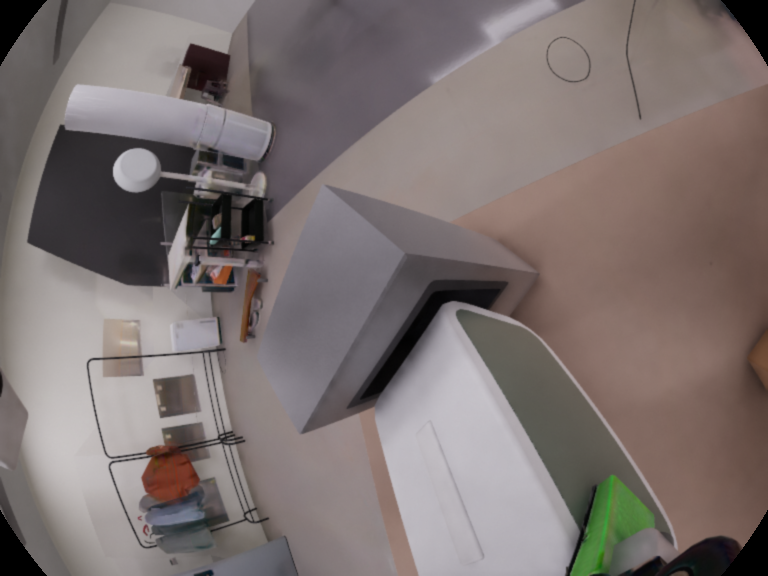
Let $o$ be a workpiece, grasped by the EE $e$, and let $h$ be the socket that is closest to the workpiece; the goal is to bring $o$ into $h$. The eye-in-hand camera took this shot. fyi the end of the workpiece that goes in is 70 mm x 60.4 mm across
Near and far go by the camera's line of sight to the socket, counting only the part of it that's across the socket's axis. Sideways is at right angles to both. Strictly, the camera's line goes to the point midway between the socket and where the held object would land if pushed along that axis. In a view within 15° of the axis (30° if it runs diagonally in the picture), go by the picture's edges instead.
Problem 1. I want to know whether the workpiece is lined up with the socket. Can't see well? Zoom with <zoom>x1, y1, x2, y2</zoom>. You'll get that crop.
<zoom>230, 186, 620, 576</zoom>
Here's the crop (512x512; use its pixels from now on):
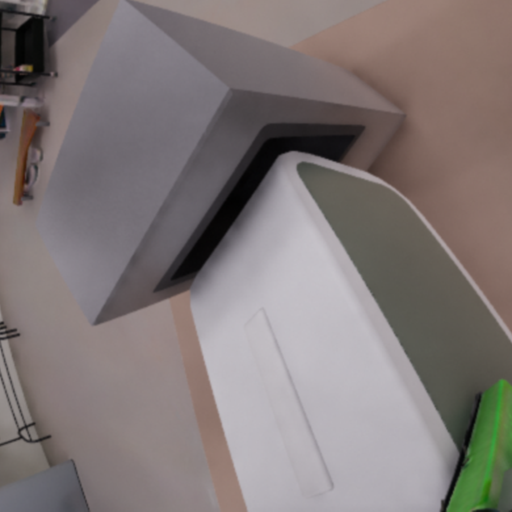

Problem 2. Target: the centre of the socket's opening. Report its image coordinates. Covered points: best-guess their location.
(274, 202)

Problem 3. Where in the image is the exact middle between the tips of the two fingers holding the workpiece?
(413, 467)

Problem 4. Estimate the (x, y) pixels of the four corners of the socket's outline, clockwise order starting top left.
(267, 137), (356, 134), (277, 238), (168, 282)

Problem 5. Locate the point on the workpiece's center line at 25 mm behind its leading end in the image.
(319, 272)

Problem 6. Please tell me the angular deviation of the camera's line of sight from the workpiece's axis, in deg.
53

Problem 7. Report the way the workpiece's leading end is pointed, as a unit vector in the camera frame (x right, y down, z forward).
[-0.22, -0.55, 0.81]

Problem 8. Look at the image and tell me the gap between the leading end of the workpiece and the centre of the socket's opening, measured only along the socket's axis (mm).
9.8

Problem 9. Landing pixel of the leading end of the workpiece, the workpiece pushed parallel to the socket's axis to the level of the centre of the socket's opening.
(275, 204)

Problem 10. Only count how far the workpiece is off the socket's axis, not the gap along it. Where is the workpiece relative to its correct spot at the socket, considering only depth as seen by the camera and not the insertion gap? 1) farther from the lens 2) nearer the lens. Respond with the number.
1

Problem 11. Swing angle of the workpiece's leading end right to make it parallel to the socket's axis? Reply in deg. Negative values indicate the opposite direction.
-13

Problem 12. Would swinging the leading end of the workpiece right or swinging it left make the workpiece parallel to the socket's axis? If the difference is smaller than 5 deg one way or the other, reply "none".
Left

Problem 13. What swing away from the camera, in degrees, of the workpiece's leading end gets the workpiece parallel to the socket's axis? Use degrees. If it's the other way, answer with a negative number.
-25

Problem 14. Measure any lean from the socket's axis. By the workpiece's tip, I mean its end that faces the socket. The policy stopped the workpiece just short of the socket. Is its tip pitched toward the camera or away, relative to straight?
Its tip is pitched away from the camera.
